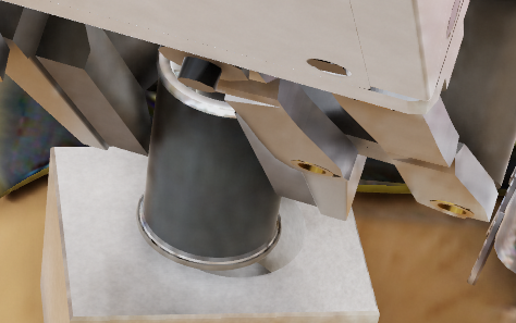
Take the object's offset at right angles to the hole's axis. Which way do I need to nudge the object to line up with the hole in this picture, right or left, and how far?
Right, 4 mm

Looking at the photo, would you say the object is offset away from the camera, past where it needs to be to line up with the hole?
No

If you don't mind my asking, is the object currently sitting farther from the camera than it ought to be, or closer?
closer

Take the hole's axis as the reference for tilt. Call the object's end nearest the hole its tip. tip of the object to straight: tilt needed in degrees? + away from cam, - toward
+3°
